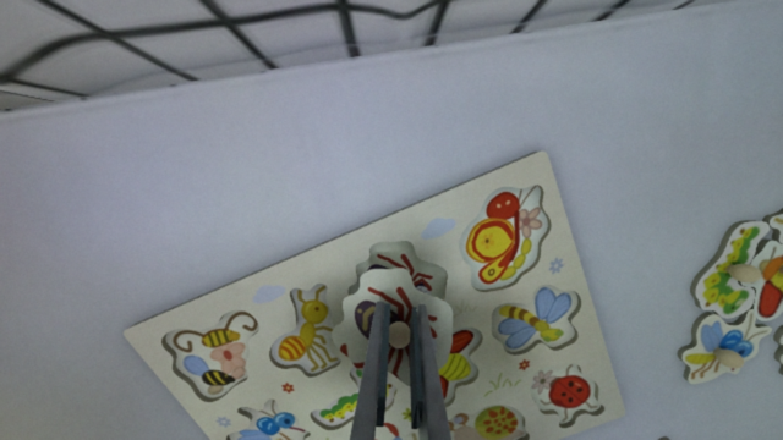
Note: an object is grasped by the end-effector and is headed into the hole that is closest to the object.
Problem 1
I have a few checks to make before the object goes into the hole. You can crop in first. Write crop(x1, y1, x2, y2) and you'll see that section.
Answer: crop(300, 200, 520, 420)
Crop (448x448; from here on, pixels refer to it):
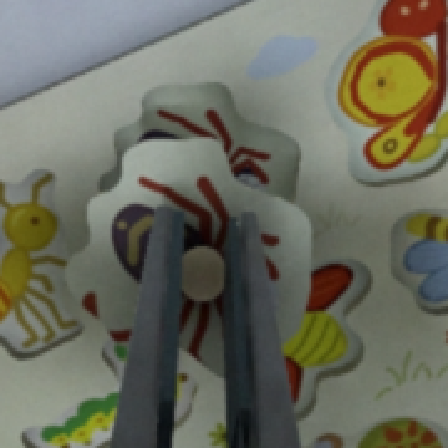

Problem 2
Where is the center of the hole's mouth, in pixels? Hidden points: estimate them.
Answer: (201, 174)

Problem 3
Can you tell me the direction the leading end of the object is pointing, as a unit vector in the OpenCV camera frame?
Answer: [-0.01, 0.09, 1.00]

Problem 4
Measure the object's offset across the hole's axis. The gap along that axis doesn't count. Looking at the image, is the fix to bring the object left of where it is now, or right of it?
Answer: The fix is to bring it right.

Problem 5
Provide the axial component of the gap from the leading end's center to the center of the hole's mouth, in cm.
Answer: 3.1 cm

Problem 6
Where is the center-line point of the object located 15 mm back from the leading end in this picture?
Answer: (192, 275)

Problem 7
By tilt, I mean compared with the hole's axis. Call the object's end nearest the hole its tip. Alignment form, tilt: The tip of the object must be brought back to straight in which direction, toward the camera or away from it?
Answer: The tip must be brought back 19° toward the camera.

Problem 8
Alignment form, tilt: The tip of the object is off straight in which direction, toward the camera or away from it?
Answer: The tip is off straight by 19° away from the camera.

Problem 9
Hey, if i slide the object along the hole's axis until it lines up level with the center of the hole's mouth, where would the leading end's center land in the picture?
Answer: (187, 195)

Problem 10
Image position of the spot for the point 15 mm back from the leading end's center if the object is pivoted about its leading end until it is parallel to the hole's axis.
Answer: (192, 294)

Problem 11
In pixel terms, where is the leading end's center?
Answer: (190, 255)

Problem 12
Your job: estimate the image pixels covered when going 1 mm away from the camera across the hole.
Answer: 2.8

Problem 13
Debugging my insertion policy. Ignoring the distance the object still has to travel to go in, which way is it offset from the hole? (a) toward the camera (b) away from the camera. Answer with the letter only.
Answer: b

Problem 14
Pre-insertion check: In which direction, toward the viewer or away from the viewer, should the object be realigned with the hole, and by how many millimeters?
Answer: Toward the viewer, 7 mm
